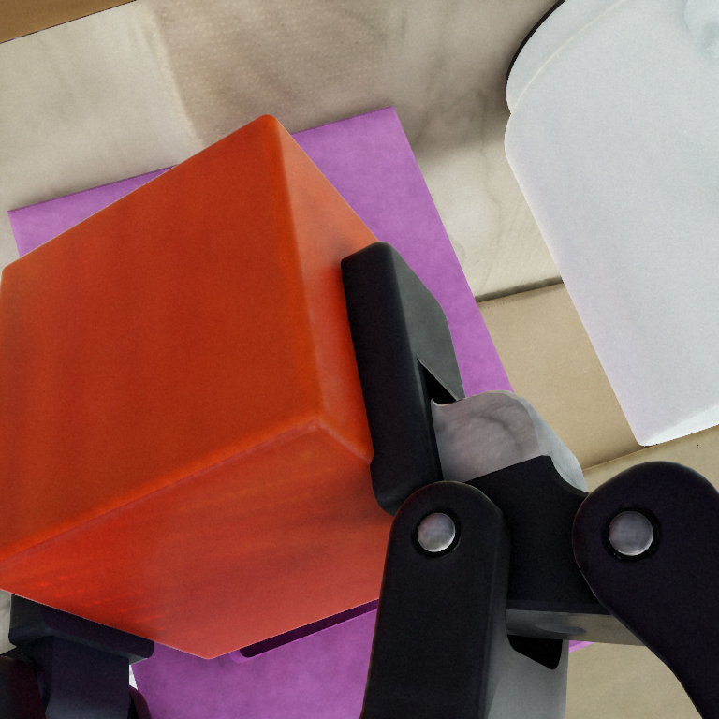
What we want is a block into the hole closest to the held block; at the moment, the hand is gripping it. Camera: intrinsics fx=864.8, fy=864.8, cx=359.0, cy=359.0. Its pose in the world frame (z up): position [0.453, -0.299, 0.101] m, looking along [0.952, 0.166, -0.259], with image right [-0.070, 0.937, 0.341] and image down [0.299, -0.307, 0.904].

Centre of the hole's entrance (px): [324, 477]
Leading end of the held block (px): [323, 469]
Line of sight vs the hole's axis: 10°
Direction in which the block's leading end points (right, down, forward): [0.49, 0.45, 0.75]
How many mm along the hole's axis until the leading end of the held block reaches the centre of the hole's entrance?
Unclear from nearly end-on: about 11 to 29 mm. A look from the side would settle it.
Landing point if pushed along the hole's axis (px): [320, 488]
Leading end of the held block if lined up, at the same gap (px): [328, 457]
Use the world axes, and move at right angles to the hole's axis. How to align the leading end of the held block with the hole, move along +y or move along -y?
+y
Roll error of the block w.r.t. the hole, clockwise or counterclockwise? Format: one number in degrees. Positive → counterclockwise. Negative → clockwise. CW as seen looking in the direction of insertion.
-7
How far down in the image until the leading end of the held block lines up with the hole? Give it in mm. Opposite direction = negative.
-2
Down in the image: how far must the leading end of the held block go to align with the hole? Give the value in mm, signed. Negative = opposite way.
-2
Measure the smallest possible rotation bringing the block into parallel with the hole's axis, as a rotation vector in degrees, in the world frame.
[0, 24, -27]
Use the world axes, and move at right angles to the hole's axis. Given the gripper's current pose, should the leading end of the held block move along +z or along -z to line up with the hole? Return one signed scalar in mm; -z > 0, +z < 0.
2
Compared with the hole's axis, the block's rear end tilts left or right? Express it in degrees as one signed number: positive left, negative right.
33
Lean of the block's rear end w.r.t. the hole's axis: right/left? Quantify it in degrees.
Left, 33°
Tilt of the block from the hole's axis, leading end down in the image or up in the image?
Down
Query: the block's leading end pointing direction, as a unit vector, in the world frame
[0.81, 0.44, 0.38]
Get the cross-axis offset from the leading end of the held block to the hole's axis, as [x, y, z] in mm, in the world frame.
[0.0, 1.5, -1.7]
